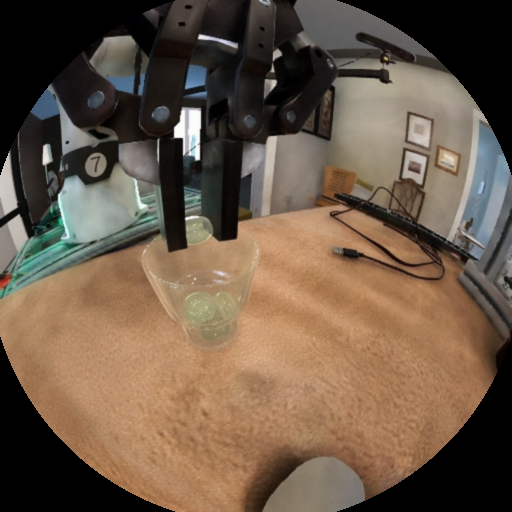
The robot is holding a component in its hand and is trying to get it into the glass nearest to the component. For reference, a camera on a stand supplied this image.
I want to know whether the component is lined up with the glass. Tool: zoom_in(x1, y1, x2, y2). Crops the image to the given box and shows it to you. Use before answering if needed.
zoom_in(80, 150, 270, 340)
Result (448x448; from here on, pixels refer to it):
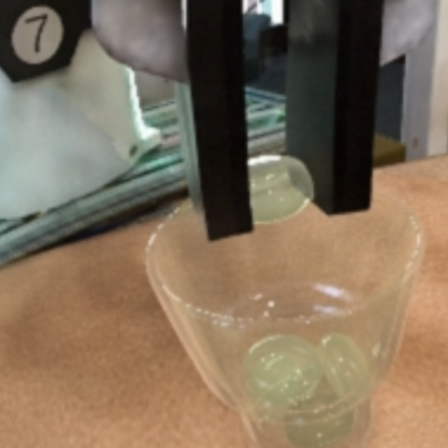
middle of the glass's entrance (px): (283, 228)
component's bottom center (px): (269, 206)
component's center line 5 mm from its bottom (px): (266, 180)
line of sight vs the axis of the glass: 60.3 degrees
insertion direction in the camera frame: [-0.08, 0.84, 0.54]
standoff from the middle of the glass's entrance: 4.1 mm
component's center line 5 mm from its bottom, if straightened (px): (267, 180)
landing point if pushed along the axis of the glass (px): (271, 226)
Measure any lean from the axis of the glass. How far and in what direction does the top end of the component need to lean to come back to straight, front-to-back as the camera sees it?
3.6° toward the camera
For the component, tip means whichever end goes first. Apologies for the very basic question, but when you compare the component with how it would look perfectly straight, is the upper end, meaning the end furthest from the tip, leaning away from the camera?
Yes
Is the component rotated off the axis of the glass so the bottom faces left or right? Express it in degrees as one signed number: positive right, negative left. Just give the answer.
2.2
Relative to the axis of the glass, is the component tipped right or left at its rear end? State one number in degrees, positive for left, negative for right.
2.2
